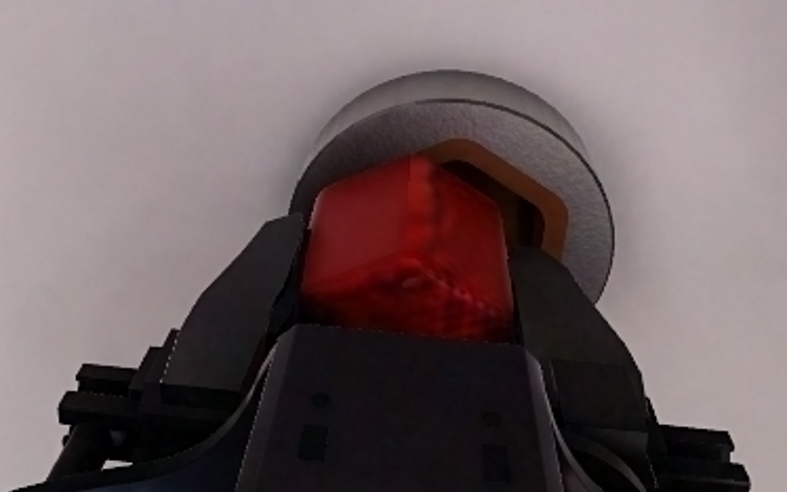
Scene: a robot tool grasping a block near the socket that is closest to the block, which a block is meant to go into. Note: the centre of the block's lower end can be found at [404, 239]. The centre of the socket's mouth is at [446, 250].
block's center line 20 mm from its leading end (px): [401, 293]
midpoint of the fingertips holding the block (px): [401, 290]
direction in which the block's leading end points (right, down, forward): [0.10, -0.40, 0.91]
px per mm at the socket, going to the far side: 3.8
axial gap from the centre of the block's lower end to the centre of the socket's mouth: 1.2 mm
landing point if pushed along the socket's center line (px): [405, 236]

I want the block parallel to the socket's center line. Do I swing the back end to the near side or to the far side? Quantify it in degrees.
0°

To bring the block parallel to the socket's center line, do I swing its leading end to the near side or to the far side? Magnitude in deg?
0°

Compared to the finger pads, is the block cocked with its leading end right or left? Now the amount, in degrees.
0°

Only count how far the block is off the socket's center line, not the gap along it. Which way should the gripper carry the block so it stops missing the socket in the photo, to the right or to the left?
It should carry it to the right.

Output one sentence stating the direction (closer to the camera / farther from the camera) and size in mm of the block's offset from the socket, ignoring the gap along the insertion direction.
The block is 3.1 mm closer to the camera.

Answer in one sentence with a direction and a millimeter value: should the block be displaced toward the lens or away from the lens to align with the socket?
It should be displaced 3.1 mm away from the lens.
